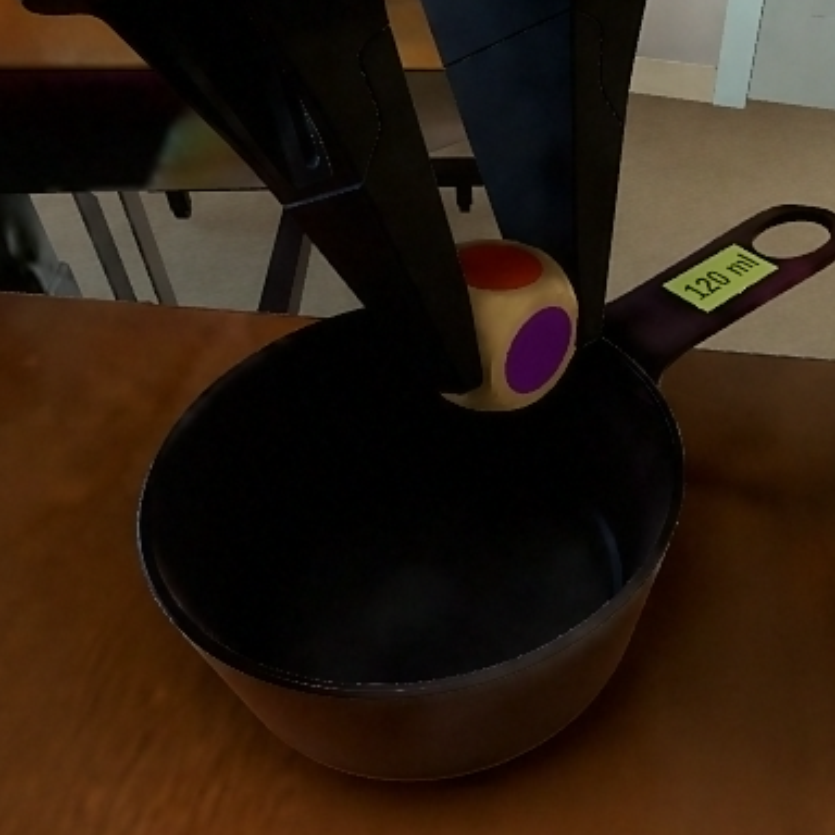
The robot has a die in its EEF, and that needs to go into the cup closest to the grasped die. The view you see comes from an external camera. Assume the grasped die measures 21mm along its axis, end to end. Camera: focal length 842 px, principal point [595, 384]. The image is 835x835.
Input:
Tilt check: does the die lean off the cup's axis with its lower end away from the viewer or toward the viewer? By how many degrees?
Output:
6 degrees toward
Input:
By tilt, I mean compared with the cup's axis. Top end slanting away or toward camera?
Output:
away
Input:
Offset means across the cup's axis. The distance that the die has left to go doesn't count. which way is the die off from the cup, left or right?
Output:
right
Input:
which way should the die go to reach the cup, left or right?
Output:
left
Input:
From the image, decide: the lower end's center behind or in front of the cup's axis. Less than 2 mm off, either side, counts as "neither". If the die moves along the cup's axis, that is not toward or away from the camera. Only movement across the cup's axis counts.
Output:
Behind
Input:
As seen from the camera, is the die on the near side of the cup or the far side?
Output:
far
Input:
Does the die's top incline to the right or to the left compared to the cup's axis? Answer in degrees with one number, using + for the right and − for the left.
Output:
3
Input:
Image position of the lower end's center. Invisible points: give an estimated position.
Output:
[491, 376]
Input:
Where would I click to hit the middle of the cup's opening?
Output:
[424, 451]
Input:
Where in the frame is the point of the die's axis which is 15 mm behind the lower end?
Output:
[493, 301]
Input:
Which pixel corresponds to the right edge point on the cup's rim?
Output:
[670, 430]
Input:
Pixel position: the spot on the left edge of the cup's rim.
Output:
[152, 475]
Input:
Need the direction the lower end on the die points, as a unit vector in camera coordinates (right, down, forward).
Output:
[-0.09, 0.81, 0.58]
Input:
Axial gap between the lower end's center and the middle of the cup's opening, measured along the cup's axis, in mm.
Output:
1.7 mm
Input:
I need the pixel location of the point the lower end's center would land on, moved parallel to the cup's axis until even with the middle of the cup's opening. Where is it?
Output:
[492, 384]
